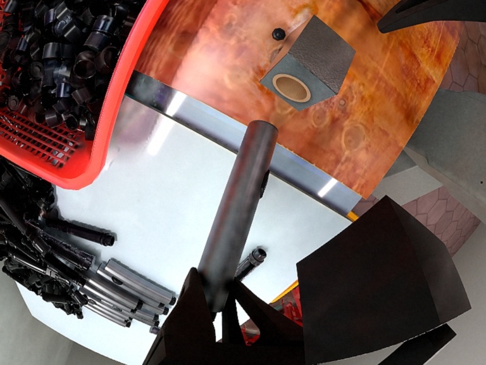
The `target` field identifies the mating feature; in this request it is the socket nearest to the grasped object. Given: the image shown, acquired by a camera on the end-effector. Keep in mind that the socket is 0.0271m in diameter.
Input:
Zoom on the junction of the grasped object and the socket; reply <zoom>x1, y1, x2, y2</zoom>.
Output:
<zoom>160, 50, 390, 280</zoom>
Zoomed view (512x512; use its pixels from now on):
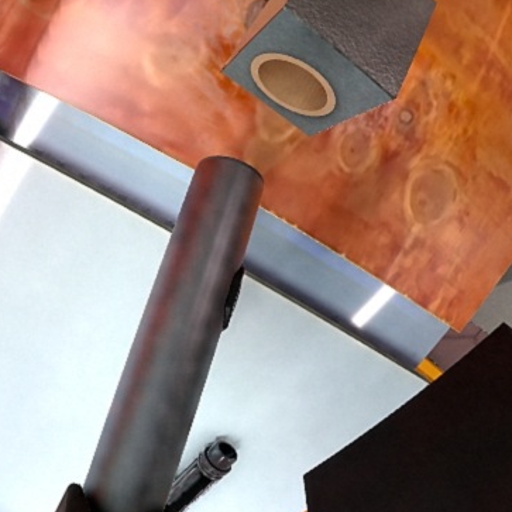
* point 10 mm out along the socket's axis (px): (280, 106)
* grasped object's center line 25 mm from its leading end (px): (210, 236)
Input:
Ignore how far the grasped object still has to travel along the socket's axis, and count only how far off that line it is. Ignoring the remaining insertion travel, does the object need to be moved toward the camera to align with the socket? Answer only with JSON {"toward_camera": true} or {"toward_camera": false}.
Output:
{"toward_camera": true}
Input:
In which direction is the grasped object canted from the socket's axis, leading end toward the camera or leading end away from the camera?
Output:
away
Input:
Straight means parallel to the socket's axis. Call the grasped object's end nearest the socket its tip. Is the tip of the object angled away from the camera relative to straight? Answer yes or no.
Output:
yes
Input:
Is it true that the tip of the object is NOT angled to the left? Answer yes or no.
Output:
no
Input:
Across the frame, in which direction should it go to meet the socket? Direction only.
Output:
right
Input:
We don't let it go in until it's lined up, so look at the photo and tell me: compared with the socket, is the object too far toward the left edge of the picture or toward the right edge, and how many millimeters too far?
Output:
Toward the left edge, 3 mm
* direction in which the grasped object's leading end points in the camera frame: [0.31, -0.91, 0.28]
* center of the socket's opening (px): (292, 86)
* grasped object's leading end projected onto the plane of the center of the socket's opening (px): (274, 101)
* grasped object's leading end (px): (230, 176)
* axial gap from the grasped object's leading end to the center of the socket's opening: 37 mm
